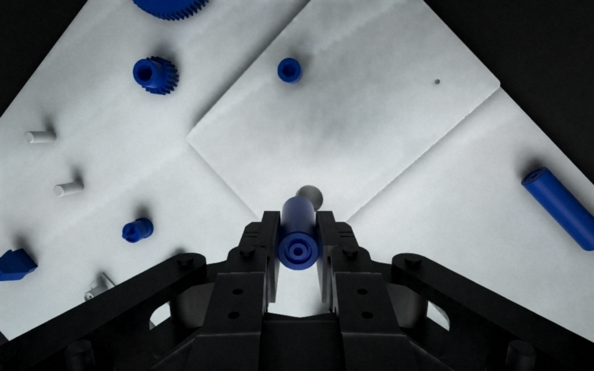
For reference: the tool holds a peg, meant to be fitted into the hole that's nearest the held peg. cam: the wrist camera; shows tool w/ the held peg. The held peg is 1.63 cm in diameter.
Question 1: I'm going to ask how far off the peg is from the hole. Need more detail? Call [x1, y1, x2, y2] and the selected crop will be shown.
[240, 190, 350, 300]
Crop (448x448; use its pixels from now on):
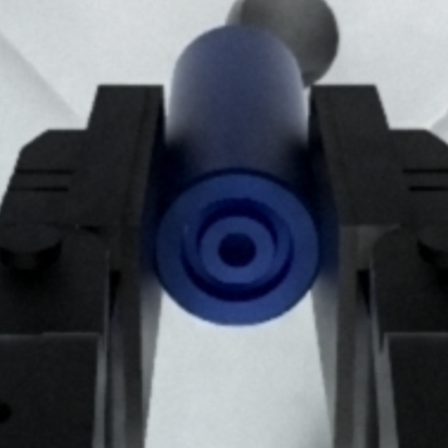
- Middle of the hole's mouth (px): [280, 36]
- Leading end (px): [236, 86]
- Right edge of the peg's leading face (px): [302, 84]
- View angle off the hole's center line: 14°
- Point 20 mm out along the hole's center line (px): [258, 63]
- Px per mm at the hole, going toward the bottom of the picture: 6.7
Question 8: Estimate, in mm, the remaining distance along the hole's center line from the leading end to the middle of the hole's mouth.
Unclear when looking along the axis: roughly 28 to 51 mm. A look from the side would settle it.
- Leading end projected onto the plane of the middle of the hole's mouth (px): [277, 36]
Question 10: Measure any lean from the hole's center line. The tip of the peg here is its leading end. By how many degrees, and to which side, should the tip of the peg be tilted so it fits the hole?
10° to the right
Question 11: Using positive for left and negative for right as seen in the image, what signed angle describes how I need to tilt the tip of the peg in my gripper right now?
-10°
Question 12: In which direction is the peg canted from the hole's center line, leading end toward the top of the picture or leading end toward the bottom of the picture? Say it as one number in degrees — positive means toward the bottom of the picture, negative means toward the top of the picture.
-6
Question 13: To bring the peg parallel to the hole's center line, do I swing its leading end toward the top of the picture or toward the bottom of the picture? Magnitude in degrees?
6° down
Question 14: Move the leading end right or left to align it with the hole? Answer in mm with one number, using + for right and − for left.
0
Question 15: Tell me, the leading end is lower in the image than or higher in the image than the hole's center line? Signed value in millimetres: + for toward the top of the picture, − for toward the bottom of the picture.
0
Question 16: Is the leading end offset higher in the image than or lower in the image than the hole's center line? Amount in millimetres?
0 mm
